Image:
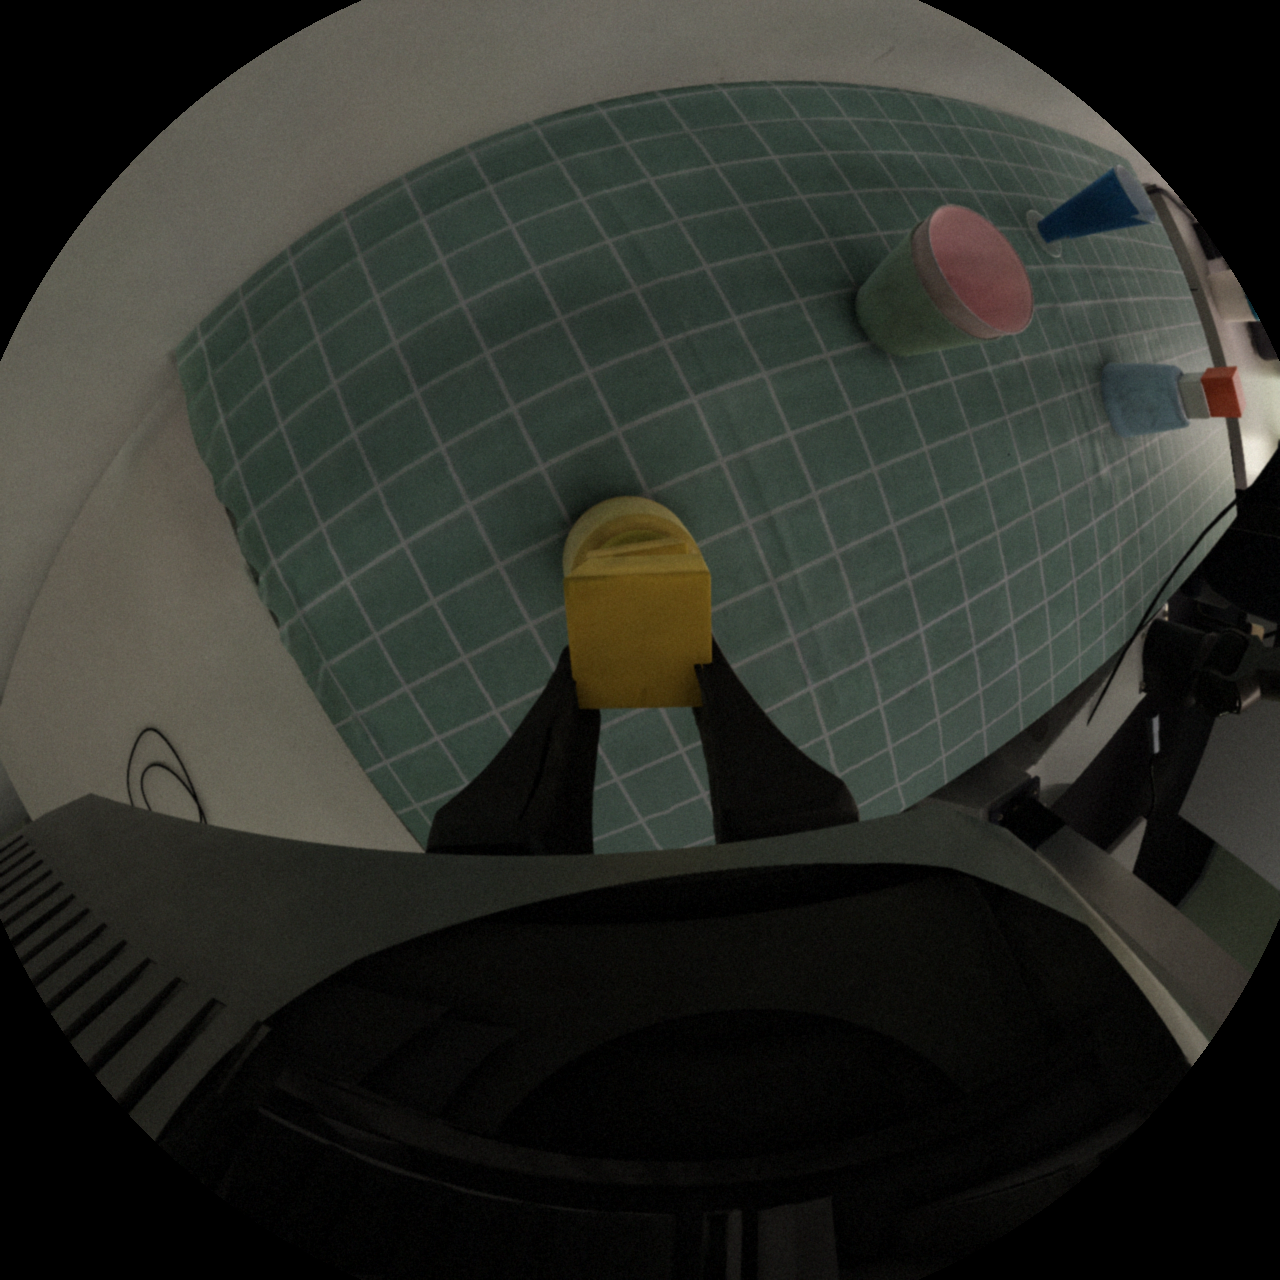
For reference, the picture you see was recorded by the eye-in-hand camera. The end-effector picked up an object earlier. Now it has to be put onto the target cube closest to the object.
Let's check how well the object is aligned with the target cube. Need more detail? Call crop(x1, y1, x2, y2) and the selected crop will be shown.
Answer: crop(520, 480, 750, 710)
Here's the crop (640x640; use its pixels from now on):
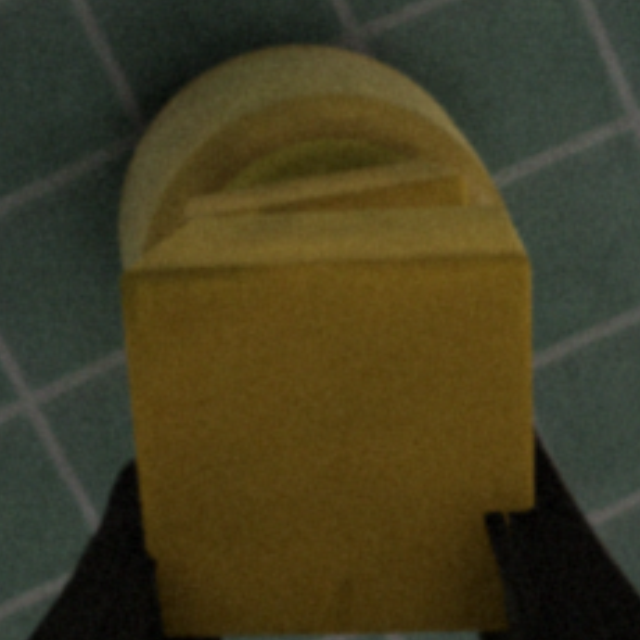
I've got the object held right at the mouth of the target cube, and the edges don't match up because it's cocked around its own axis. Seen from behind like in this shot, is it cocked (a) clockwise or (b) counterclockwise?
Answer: a
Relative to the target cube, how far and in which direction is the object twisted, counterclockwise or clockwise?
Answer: It's twisted 6° clockwise.
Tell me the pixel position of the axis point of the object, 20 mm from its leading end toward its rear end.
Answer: [342, 411]
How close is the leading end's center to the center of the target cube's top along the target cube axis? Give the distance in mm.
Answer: Unclear when looking along the axis: about 6 to 24 mm. A look from the side would settle it.
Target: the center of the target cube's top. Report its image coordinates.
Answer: [344, 336]
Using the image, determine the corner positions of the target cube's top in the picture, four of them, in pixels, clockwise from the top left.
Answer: [175, 220], [467, 172], [504, 447], [226, 495]
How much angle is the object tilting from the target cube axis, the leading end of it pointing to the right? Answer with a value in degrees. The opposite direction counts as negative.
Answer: 8
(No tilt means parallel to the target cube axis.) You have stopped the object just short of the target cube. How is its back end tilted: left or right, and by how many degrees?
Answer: Left, 8°
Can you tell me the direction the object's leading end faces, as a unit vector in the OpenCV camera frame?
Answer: [0.07, -0.30, 0.95]
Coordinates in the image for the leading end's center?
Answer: [353, 362]
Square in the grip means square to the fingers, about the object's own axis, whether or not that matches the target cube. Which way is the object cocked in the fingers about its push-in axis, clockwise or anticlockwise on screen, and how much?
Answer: clockwise, 5°
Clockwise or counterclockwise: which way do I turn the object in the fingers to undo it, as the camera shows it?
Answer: counterclockwise
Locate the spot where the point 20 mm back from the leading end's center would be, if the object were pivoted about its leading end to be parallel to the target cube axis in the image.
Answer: [371, 404]
